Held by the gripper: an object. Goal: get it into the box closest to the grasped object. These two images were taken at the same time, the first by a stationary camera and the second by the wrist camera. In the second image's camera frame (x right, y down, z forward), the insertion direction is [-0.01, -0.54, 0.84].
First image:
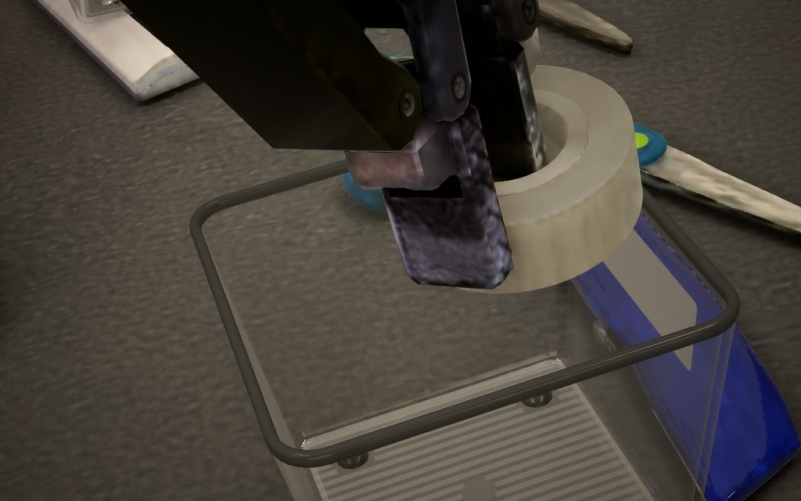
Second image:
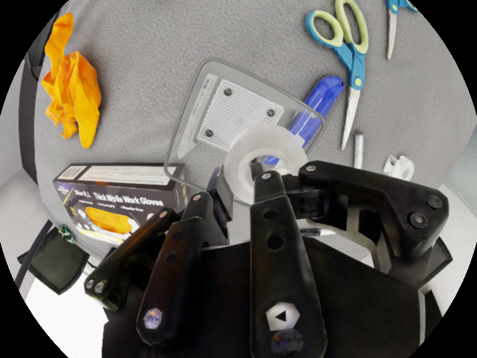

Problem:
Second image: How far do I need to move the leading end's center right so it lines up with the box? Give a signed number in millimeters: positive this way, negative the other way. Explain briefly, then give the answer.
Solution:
Leading end at (265, 160), box at (241, 147)
Gap along the axis ≈ 5.3 mm
Pushed straight in, it lands at (264, 157)
Its miss has a component of 21.0 px right
Scale that way ≈ 1.37 px/mm
Offset = 21.0 / 1.37 = 15.3 mm
So: -15.3
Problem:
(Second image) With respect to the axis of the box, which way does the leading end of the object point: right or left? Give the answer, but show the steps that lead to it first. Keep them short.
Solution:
Leading end at (265, 160)
10 mm back along its center line: (266, 167)
If it were straight, that would be at (268, 167)
The difference has a component of 1.9 px left
At about 1.5 px/mm, that's 1.9 / 1.5 = 1.3 mm
Its back end leans asin(1.3 / 10) = 7° that way, so its leading end points right
So: Right
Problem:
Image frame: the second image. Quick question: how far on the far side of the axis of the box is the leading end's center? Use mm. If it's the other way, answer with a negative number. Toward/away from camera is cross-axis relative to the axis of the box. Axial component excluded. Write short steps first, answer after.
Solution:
The second image: leading end at (265, 160), box at (241, 147)
The first image: leading end at (518, 207), box at (440, 253)
Let g be the gap along the axis, d the offset away from the second image's camera, and s the offset to the right in the second image
s ≈ 15.3 mm
In the second image it looks 10.3 mm out along the axis: 0.37 g + 0.91 d - 0.15 s = 10.3
In the first image it looks 7.3 mm out along the axis: 0.81 g - 0.35 d + 0.46 s = 7.3
Solving: g = 5.4 mm, d = 11.7 mm
So: 11.7
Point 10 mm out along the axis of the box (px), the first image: (434, 216)
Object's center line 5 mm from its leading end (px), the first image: (515, 190)
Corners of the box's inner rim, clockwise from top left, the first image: (191, 207), (557, 99), (743, 308), (284, 459)
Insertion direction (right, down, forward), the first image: [0.15, 0.80, 0.58]
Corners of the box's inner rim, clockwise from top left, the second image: (205, 56), (327, 122), (264, 212), (163, 174)
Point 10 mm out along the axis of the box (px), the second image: (241, 152)
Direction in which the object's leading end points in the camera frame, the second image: [0.11, -0.56, 0.82]
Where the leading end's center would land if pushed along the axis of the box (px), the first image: (521, 226)
